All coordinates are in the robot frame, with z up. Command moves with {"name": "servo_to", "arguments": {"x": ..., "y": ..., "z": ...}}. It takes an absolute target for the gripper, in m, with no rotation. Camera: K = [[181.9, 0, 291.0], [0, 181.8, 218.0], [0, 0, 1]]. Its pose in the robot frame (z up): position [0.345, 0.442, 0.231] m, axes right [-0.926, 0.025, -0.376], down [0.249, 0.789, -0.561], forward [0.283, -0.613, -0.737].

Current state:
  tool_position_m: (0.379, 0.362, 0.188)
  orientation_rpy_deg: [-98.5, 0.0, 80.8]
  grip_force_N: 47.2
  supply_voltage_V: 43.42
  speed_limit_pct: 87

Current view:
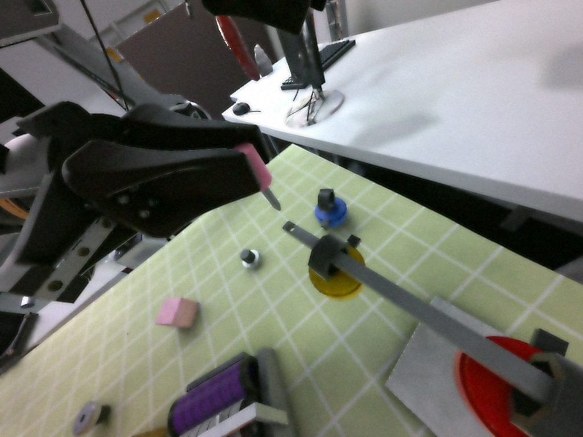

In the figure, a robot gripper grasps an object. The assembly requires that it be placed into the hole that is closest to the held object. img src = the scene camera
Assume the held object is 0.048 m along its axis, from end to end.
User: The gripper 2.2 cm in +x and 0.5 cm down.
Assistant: {"name": "servo_to", "arguments": {"x": 0.401, "y": 0.362, "z": 0.183}}
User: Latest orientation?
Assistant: [-98.5, 0.0, 80.8]
